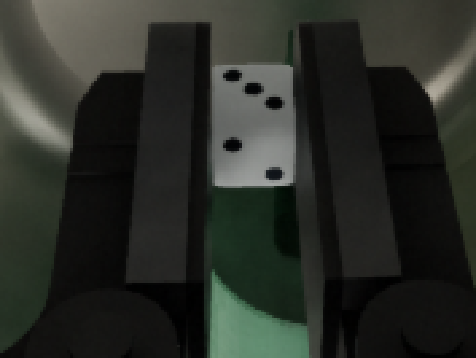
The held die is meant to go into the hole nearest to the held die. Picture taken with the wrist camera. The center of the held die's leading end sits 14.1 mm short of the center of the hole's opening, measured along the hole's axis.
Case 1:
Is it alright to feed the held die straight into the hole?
No. Swing the held die's back end 4 degrees to the near side, pivoting on its leading end. Move the held die 8.8 mm right and 2.9 mm to the far side. Then push it straight in.
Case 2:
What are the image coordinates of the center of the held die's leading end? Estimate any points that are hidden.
(252, 159)
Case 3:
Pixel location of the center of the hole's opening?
(322, 216)
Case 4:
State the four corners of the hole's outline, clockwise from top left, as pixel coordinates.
(272, 178), (367, 177), (375, 256), (275, 258)
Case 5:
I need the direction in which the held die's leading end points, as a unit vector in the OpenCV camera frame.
[-0.03, 0.83, 0.55]
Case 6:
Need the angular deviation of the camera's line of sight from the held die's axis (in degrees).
44
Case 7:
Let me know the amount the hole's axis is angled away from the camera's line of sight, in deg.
38
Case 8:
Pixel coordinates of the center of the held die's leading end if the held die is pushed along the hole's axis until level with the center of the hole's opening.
(253, 233)
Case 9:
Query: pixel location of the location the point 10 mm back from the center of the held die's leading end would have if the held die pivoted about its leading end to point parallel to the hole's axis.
(252, 101)
